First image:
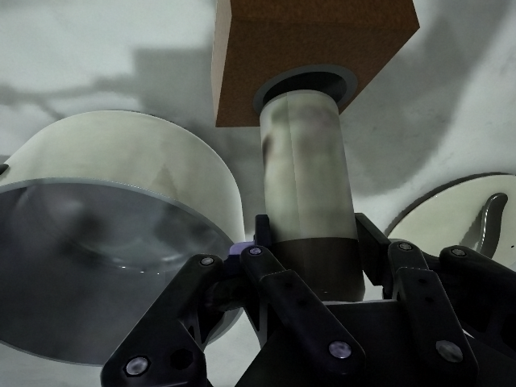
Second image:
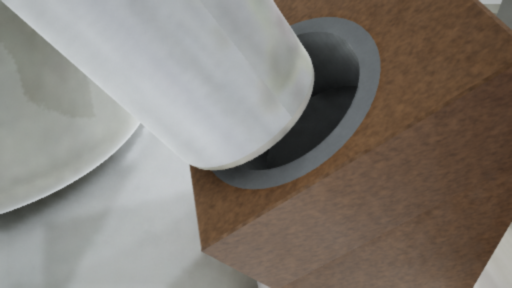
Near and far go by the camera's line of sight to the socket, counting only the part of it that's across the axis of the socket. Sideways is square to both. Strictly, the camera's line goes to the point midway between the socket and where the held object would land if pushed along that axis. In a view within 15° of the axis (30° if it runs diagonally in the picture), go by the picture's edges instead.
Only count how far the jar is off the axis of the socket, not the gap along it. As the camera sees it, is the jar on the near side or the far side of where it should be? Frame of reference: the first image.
the far side

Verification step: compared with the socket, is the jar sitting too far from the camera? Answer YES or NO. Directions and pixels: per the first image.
YES

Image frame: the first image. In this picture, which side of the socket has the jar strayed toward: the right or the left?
It has strayed toward the left.

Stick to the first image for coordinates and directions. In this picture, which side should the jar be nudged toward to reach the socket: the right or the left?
It should be nudged toward the right.

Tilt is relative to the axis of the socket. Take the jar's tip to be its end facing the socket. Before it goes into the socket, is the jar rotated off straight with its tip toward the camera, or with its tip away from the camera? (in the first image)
It's rotated with its tip away from the camera.

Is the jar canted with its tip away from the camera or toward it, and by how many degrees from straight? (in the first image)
Tip away from the camera, 5°

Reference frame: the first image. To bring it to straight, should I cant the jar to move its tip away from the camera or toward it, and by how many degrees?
Tip toward the camera, 5°

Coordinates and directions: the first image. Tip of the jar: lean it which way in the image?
Left

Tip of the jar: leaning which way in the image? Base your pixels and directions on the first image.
Right
